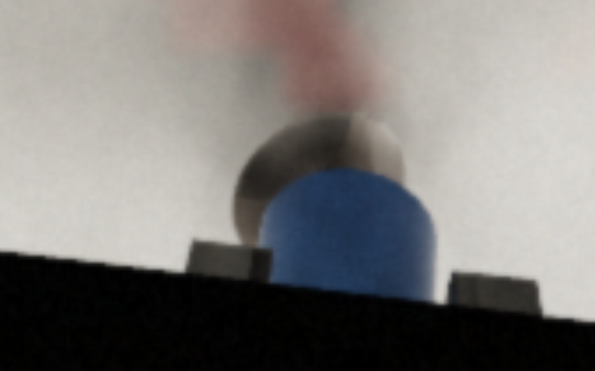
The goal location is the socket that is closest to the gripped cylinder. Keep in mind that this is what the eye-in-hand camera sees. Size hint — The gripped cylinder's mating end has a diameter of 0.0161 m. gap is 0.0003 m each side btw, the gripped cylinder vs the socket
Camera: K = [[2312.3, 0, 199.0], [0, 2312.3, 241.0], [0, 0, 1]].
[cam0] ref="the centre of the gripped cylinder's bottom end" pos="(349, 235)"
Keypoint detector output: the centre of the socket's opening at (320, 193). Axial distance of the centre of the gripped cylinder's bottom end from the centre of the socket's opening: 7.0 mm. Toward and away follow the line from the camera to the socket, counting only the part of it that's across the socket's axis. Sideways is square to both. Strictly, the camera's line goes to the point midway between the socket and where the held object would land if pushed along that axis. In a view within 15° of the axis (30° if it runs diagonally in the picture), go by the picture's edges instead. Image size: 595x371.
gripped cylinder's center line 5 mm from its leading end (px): (345, 271)
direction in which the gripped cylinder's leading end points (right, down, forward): [0.11, -0.64, 0.76]
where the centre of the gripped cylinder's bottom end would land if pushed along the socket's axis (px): (322, 196)
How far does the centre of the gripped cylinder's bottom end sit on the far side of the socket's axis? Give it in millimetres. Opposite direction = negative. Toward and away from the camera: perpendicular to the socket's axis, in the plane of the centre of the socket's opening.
+0.4
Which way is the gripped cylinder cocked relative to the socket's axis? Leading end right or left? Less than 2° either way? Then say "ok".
right
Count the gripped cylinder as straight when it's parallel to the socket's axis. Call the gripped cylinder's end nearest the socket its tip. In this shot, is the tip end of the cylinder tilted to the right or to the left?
It's tilted to the right.
